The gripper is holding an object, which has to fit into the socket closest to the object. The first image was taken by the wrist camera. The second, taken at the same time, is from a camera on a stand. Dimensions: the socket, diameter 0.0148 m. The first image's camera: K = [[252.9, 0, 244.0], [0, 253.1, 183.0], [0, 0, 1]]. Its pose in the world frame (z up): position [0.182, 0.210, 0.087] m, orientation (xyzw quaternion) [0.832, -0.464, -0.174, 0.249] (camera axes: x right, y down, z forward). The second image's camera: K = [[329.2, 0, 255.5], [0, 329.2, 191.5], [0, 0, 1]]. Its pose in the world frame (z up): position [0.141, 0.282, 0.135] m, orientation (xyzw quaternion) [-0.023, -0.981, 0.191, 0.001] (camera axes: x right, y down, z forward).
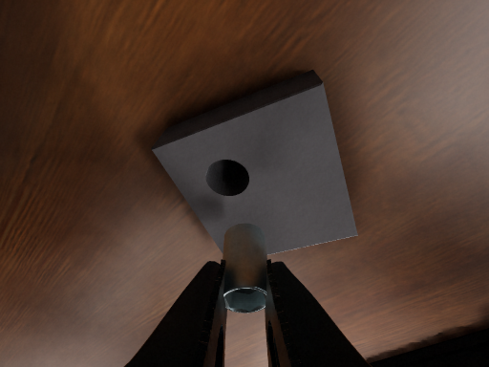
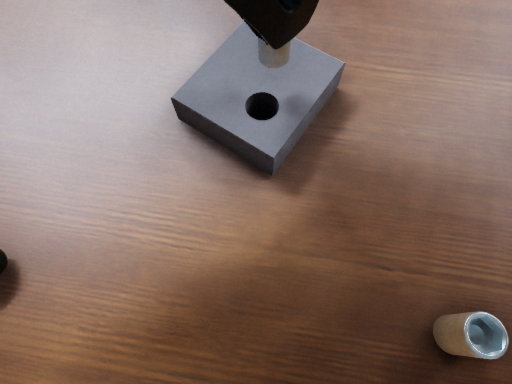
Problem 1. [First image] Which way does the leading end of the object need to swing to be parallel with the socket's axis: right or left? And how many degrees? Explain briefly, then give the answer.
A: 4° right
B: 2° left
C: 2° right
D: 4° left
Leading end at (244, 236)
20 mm back along its center line: (245, 299)
If it were straight, that would be at (239, 298)
The difference has a component of 6.0 px right
At about 4.13 px/mm, that's 6.0 / 4.13 = 1.5 mm
Its tail end leans asin(1.5 / 20) = 4° that way, so its leading end points left
So: A
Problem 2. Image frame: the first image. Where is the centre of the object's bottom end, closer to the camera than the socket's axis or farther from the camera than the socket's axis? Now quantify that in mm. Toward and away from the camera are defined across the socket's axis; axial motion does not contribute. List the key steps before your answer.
The first image: leading end at (244, 236), socket at (227, 178)
The second image: leading end at (273, 57), socket at (262, 105)
Let g be the gap along the axis, d the offset away from the first image's camera, and s the offset to the right in the first image
s ≈ 7.9 mm
In the first image it looks 16.3 mm out along the axis: 0.57 g + 0.82 d - 0.07 s = 16.3
In the second image it looks 4.4 mm across the axis (right is positive): 0.89 d - 0.46 s = 4.4
Solving: g = 16.6 mm, d = 9.0 mm
So: 9.0 mm farther
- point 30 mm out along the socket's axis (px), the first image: (213, 248)
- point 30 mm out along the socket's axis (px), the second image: (263, 53)
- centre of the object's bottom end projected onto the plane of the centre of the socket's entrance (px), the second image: (272, 85)
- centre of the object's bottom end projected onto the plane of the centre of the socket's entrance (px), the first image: (247, 202)
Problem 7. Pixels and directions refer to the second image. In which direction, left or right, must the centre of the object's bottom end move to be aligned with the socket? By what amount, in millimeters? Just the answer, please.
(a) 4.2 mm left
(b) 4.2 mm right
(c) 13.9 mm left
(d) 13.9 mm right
a
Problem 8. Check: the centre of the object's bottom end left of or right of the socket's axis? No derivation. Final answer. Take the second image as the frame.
right
